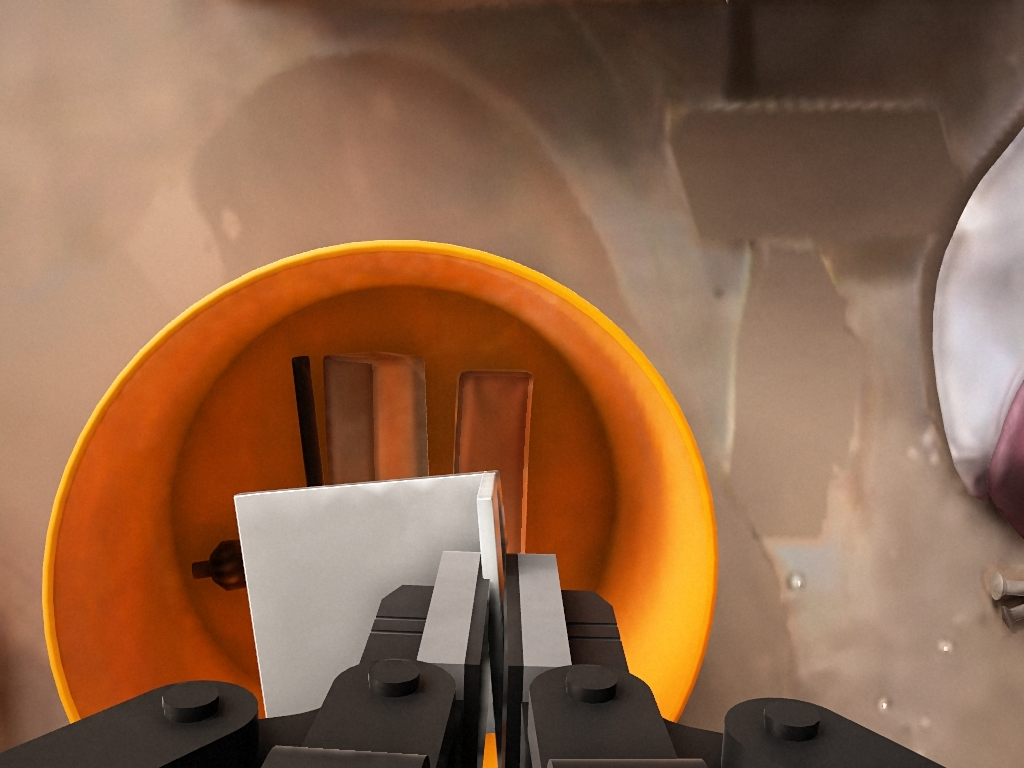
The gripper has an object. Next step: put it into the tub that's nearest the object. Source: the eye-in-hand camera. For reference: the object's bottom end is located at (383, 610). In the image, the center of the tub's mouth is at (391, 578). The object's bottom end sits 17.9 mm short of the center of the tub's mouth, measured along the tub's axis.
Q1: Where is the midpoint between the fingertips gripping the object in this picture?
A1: (495, 642)
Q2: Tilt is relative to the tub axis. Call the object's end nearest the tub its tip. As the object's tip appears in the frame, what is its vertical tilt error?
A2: Tip tilted down
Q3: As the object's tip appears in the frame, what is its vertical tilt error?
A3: Tip tilted down
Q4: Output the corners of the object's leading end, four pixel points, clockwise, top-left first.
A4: (237, 494), (498, 463), (529, 726), (267, 756)
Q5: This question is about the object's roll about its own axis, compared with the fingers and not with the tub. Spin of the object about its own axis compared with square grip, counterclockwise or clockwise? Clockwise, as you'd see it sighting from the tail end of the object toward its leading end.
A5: counterclockwise
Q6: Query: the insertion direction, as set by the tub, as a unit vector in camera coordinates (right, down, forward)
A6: [-0.07, -0.04, 1.00]
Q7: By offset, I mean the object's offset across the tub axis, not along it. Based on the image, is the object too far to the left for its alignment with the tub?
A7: Yes
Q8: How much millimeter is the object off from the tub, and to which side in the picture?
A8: 1 mm to the left
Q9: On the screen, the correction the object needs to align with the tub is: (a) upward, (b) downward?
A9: (a) upward
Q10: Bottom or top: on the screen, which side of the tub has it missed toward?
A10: bottom
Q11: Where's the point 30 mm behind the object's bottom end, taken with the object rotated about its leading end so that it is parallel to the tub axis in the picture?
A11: (373, 666)
